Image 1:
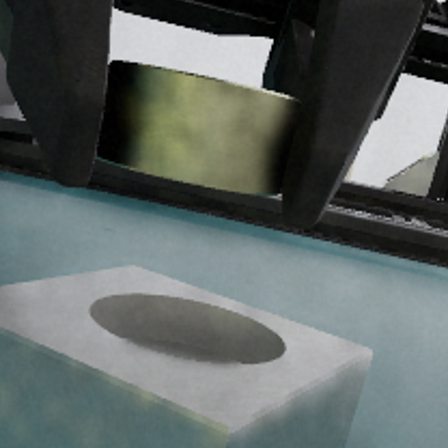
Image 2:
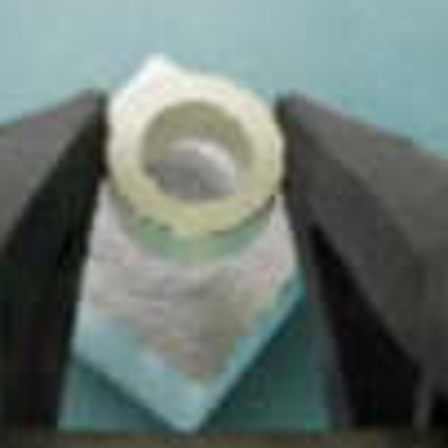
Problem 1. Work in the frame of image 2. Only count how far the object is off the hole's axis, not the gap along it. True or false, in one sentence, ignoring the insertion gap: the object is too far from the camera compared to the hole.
False, it is not too far from the camera.
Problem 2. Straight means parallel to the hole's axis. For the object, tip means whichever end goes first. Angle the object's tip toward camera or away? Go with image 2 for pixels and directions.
toward
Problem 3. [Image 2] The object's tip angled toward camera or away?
away
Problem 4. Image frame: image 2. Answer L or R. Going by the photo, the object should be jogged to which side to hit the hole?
L
